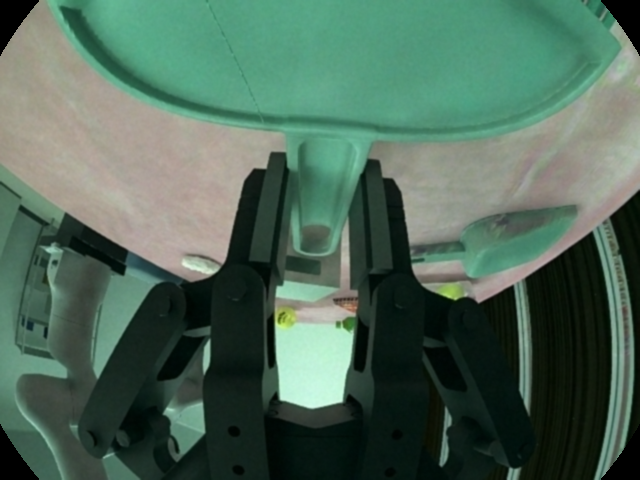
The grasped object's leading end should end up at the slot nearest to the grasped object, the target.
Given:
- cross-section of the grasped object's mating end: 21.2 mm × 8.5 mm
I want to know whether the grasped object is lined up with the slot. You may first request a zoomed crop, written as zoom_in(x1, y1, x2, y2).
zoom_in(260, 90, 470, 300)
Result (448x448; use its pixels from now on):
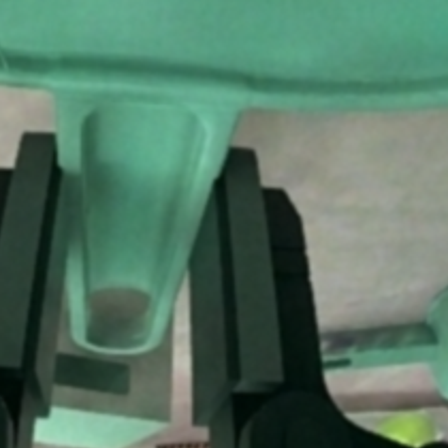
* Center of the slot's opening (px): (92, 374)
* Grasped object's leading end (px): (115, 339)
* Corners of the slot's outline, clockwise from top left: (55, 351), (130, 364), (129, 396), (52, 384)
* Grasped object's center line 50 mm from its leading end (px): (130, 222)
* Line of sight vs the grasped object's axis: 23°
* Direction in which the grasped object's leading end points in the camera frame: [-0.07, 0.42, 0.91]
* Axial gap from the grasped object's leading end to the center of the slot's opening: 20 mm
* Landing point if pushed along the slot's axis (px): (93, 363)
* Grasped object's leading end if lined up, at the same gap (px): (114, 350)
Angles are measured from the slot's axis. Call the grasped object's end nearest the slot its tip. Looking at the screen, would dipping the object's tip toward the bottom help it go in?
No
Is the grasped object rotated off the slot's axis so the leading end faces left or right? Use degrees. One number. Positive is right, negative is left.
15
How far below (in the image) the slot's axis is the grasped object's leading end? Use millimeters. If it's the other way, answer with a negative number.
-3
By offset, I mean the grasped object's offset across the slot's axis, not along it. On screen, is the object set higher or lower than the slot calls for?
higher
